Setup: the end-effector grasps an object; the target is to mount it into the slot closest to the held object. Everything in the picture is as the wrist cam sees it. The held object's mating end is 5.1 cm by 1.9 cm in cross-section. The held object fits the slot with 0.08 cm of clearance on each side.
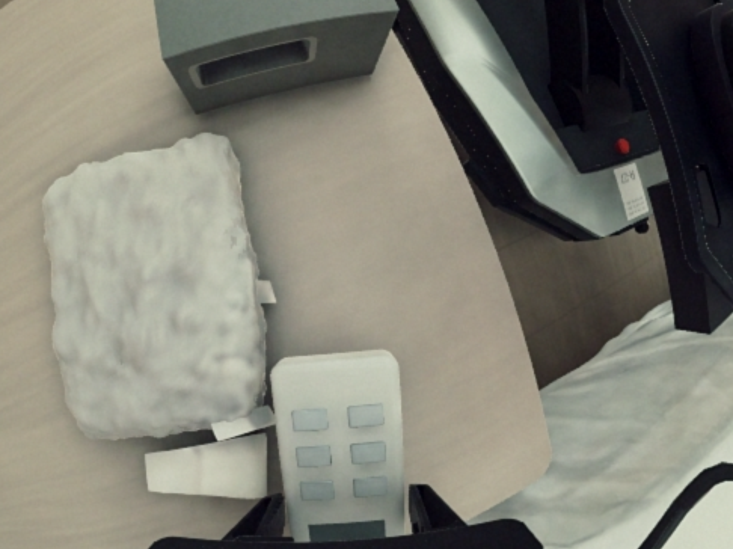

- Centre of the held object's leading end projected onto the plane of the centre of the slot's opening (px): [253, 55]
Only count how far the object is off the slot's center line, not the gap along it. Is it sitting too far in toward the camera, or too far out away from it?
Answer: Too far in toward the camera
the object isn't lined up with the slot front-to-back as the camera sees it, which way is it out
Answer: forward, toward the camera
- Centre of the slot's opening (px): [254, 62]
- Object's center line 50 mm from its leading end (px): [342, 467]
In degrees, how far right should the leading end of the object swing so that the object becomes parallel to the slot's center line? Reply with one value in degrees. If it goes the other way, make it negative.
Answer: -10
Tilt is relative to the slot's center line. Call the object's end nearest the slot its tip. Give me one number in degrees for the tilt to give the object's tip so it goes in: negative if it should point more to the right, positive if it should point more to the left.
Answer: +10°
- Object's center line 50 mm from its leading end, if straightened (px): [361, 461]
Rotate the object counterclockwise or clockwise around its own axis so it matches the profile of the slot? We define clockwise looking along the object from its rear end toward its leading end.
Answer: Clockwise
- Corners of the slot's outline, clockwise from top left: [193, 66], [310, 38], [308, 60], [203, 86]
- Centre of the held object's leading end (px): [333, 356]
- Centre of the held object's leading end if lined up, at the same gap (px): [331, 353]
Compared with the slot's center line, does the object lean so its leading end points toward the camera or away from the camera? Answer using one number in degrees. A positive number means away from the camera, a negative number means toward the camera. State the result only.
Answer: 4
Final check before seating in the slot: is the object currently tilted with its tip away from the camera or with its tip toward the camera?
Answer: It is tilted with its tip 4° away from the camera.
